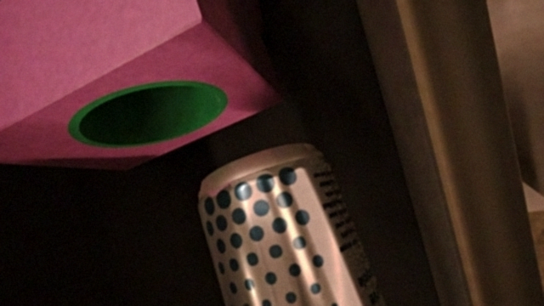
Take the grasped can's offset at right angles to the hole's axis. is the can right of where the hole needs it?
yes
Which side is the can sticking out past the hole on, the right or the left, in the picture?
right
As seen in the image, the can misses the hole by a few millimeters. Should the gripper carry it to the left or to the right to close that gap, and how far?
To the left, 33.6 mm
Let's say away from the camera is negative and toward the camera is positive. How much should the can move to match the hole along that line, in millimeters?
-8.7 mm
